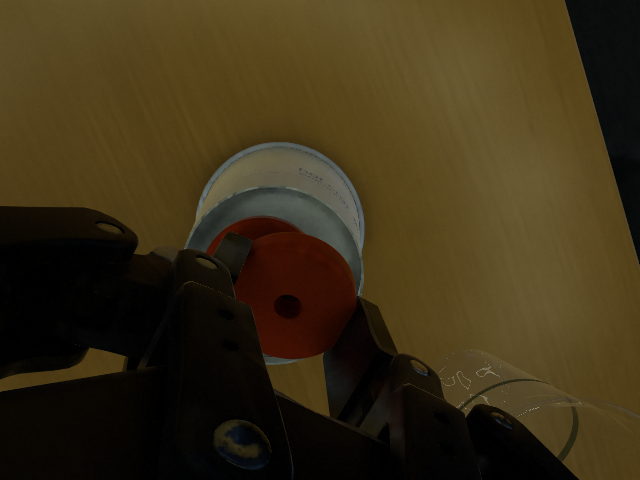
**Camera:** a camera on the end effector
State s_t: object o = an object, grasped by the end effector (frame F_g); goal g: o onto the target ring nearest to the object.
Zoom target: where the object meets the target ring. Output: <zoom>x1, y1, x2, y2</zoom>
<zoom>160, 160, 450, 450</zoom>
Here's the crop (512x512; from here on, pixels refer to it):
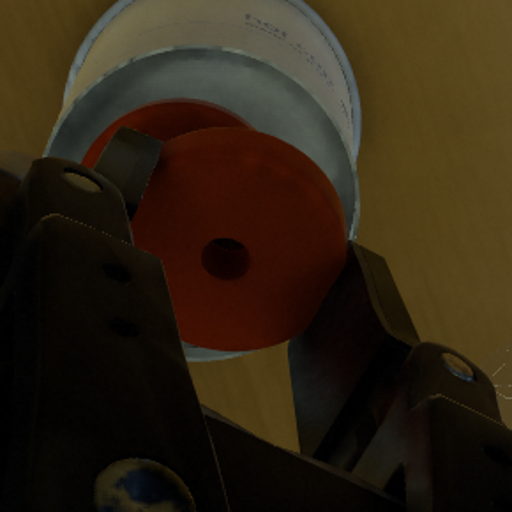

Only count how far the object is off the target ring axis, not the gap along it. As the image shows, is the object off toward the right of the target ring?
Yes

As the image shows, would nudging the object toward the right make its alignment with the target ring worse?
Yes

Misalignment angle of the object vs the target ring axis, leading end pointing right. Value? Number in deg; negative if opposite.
+6.6

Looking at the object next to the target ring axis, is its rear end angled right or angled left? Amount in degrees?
6.6 degrees left

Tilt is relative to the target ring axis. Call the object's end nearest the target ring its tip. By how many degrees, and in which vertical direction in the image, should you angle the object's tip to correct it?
16.6° down

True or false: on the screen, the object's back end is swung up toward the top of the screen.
False

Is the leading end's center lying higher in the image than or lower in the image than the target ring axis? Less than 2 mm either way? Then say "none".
none

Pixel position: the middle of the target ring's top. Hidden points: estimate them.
[178, 210]

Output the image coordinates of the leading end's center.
[232, 226]

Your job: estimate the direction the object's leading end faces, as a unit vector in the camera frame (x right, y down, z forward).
[0.07, -0.44, 0.90]

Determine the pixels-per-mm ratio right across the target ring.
5.8

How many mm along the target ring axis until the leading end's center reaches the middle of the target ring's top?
Unclear when looking along the axis: about 6 to 23 mm. A side view would help.

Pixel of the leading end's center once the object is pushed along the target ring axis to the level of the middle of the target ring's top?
[232, 213]

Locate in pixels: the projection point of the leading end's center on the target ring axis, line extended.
[175, 223]
